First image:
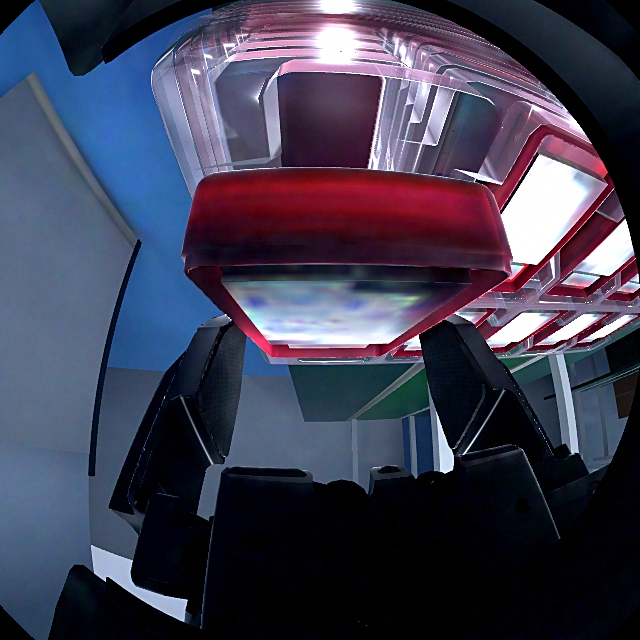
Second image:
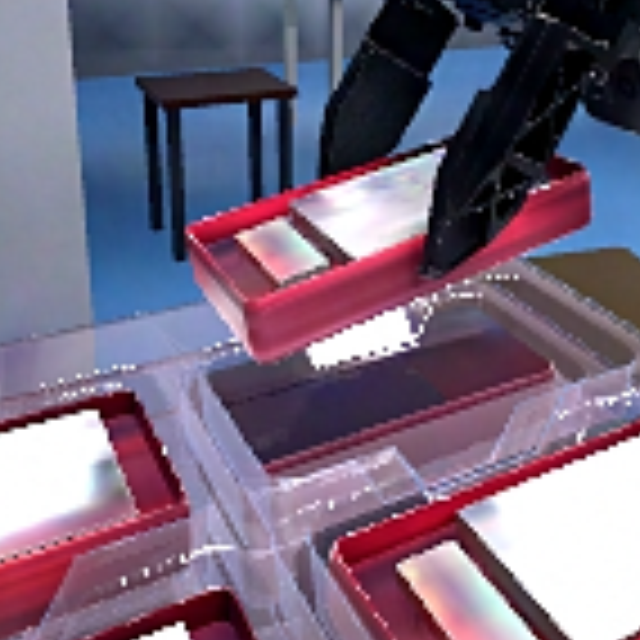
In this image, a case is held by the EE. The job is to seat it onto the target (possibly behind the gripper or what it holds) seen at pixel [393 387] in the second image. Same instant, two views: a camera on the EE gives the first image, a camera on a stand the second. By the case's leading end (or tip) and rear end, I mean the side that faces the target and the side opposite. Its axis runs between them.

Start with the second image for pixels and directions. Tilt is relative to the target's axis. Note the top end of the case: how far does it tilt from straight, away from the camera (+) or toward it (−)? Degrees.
-5°
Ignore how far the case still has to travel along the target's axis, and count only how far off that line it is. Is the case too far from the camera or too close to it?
Too close to the camera, by 1.9 mm.
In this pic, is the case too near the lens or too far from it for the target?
Too near
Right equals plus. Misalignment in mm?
0.8 mm
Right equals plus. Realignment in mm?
-0.8 mm
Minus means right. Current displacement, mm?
-0.8 mm
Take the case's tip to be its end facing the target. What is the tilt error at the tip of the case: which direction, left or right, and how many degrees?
Right, 9°
